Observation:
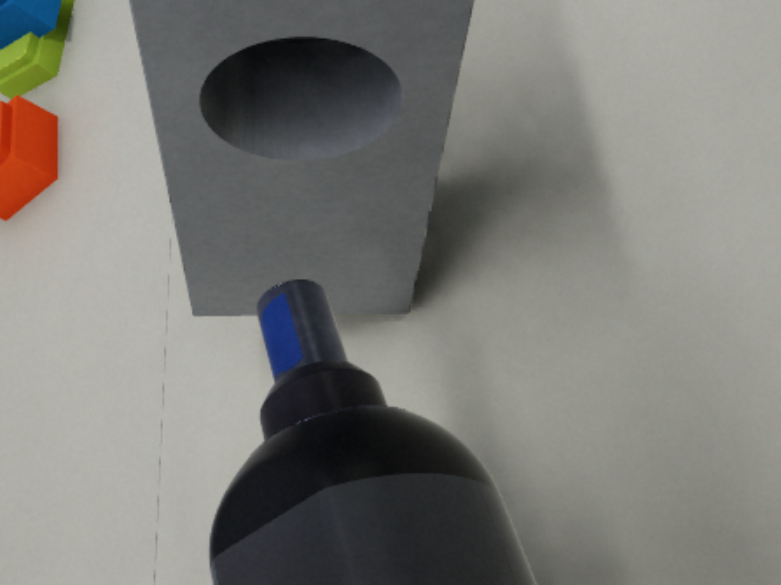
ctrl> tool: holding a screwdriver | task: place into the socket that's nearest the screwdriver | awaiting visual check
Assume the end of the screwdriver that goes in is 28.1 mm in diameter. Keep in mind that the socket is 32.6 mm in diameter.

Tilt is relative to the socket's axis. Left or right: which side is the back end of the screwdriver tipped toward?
Right

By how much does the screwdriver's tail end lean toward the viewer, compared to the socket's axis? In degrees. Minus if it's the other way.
+9

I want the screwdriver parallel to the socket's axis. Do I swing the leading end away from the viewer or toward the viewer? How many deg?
Toward, 9 deg

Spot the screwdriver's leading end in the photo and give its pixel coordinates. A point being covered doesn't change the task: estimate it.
(290, 300)

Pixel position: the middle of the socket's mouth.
(300, 104)

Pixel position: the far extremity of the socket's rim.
(301, 160)

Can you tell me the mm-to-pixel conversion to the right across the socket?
6.2

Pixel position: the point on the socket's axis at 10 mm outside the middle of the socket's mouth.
(302, 155)

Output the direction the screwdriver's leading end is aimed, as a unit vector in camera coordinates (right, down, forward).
[-0.20, -0.71, 0.67]

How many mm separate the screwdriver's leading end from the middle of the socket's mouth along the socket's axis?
34.9 mm

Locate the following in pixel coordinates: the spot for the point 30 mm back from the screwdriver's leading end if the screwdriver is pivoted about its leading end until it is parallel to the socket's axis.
(294, 517)

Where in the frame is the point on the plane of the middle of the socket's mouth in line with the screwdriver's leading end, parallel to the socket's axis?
(287, 104)

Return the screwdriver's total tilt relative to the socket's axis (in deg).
15 deg
